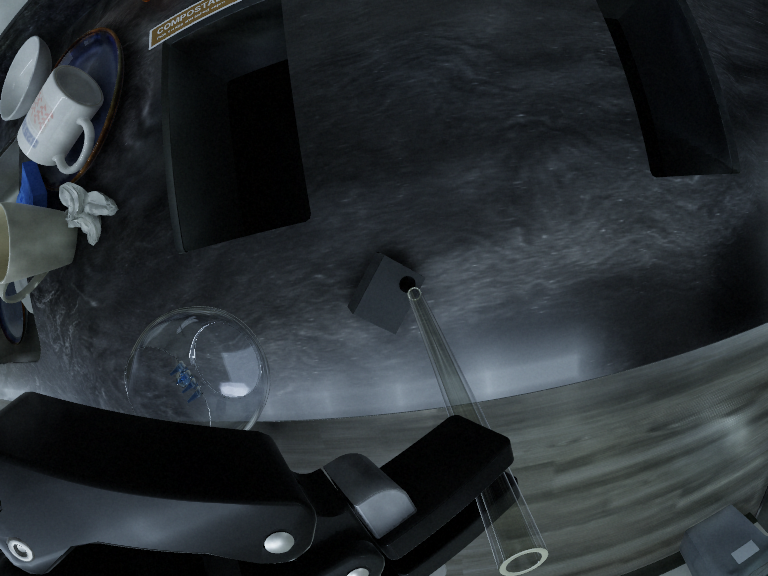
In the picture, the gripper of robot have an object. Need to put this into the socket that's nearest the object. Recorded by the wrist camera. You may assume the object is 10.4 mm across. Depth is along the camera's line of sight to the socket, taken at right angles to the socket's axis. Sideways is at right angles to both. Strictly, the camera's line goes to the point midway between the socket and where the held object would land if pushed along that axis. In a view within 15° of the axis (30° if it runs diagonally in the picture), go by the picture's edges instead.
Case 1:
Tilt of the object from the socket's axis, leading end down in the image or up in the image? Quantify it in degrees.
10 degrees up
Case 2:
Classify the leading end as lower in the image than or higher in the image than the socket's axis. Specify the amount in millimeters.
3.9 mm lower
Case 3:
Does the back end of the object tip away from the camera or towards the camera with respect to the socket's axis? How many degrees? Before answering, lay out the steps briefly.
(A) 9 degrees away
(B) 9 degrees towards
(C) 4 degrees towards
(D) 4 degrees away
Leading end at (414, 294)
50 mm back along its center line: (423, 315)
If it were straight, that would be at (441, 308)
The difference has a component of 11.8 px towards the camera
At about 1.56 px/mm, that's 11.8 / 1.56 = 7.6 mm
Its back end leans asin(7.6 / 50) = 9° that way, so its leading end points away from the camera
Answer: B
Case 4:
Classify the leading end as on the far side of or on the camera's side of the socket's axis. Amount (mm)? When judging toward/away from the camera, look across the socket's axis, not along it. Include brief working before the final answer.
Leading end at (414, 294), socket at (407, 284)
Gap along the axis ≈ 2.3 mm
Pushed straight in, it lands at (413, 293)
Its miss has a component of 9.3 px away from the camera
Scale that way ≈ 1.31 px/mm
Offset = 9.3 / 1.31 = 7.1 mm
Answer: 7.1 mm to the far side
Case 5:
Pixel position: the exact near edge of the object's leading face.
(408, 290)
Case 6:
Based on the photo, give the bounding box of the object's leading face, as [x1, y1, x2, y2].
[407, 286, 421, 301]
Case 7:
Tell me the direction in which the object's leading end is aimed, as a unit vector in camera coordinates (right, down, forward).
[-0.03, -0.24, 0.97]
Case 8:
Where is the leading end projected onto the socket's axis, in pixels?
(408, 284)
